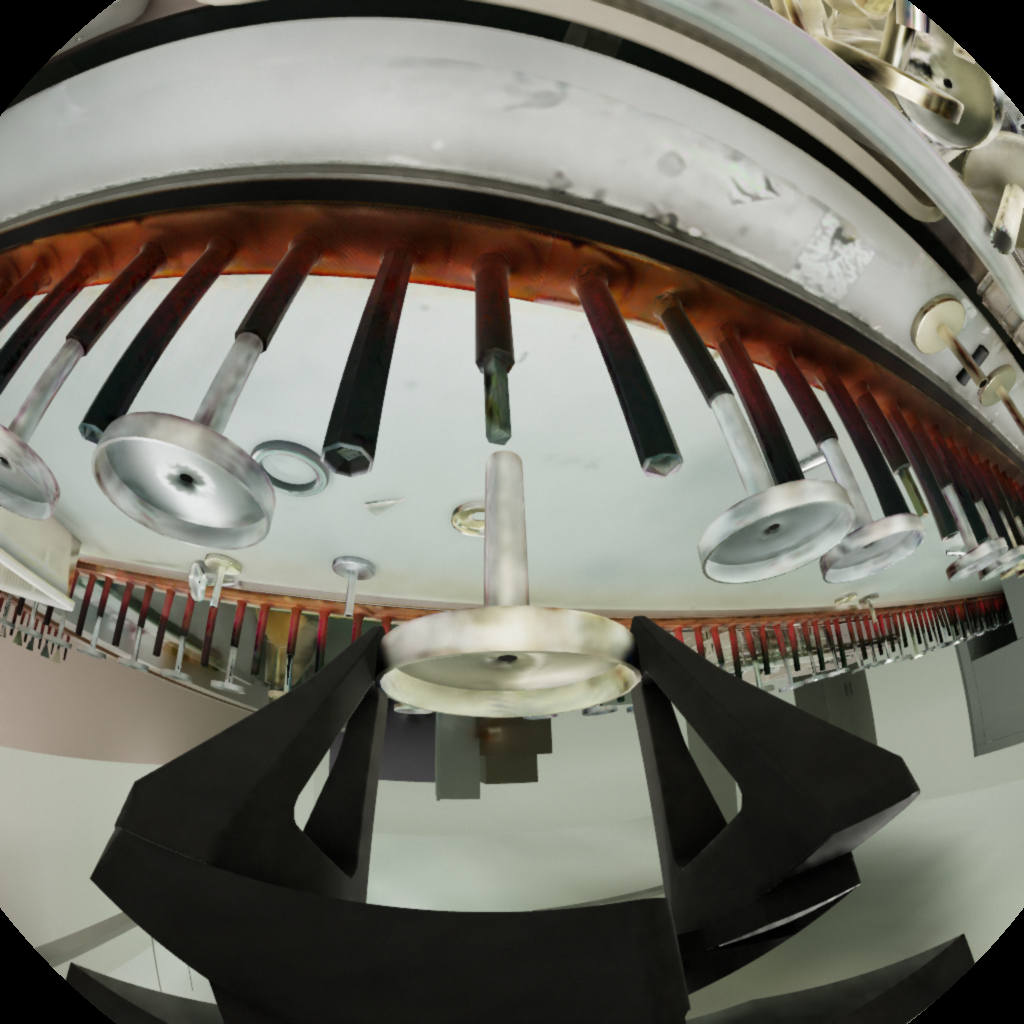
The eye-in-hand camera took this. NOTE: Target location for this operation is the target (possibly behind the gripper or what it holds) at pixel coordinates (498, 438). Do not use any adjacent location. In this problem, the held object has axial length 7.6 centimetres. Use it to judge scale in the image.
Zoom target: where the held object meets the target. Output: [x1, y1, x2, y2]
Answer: [440, 380, 600, 540]
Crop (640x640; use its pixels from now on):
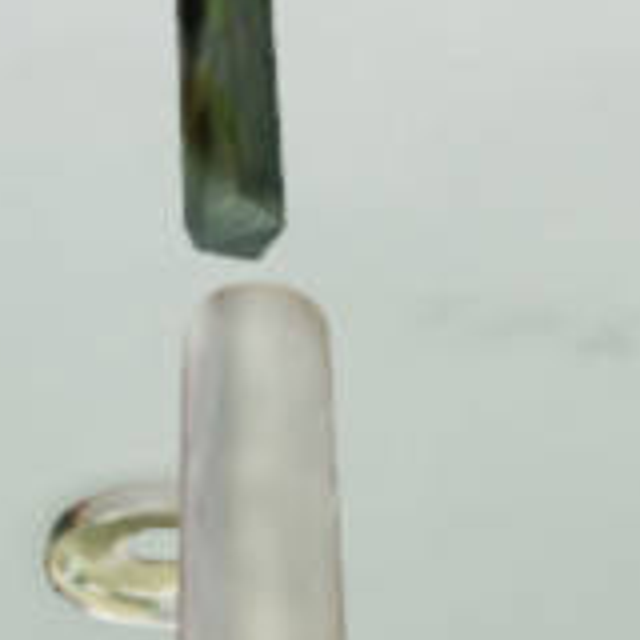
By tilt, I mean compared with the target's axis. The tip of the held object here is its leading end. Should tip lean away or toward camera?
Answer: toward
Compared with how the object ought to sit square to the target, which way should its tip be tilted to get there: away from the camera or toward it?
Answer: Toward it
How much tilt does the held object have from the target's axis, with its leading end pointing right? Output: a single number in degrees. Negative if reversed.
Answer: 0
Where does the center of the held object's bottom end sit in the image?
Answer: (255, 334)
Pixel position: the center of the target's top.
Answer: (234, 235)
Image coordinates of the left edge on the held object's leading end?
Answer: (181, 335)
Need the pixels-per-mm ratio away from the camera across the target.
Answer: 7.4
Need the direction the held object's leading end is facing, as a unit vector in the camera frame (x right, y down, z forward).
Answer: [-0.02, -0.80, 0.60]
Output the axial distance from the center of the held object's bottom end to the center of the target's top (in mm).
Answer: 10
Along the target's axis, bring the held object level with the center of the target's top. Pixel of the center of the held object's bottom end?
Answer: (253, 240)
